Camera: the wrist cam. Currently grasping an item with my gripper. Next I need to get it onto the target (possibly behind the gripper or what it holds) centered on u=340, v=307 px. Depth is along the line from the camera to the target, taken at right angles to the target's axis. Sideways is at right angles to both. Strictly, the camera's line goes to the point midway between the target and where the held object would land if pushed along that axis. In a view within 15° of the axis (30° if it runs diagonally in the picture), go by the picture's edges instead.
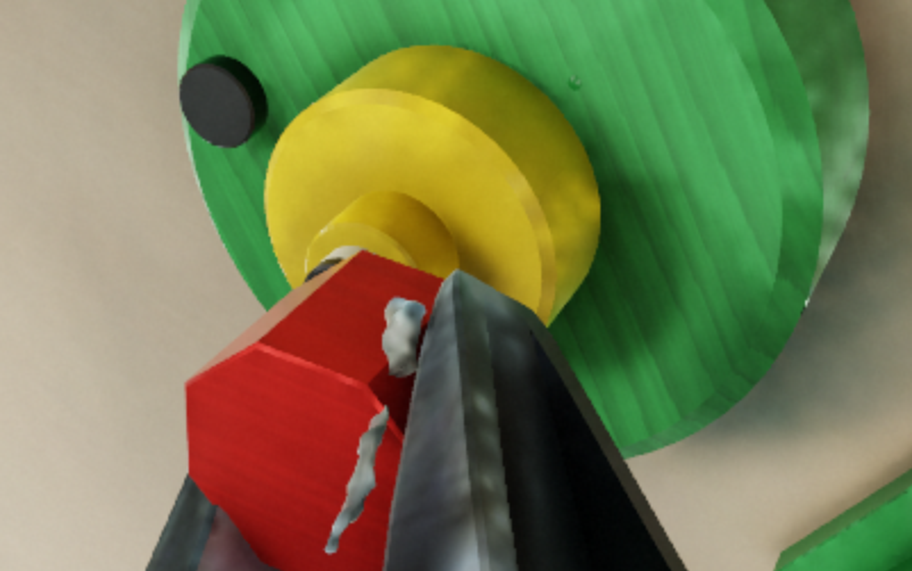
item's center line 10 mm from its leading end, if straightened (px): (341, 445)
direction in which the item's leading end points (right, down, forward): [0.42, -0.51, 0.75]
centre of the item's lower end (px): (405, 373)

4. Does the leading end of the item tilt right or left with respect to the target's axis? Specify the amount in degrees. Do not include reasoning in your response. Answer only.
1 degree right

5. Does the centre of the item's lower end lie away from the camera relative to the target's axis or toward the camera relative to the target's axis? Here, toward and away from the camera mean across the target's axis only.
toward

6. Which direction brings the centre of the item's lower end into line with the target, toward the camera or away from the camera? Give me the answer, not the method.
away
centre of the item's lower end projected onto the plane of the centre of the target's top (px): (455, 317)

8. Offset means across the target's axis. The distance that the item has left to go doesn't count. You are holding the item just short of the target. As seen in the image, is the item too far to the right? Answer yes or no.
Yes

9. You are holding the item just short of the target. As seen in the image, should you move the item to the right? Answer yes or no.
No
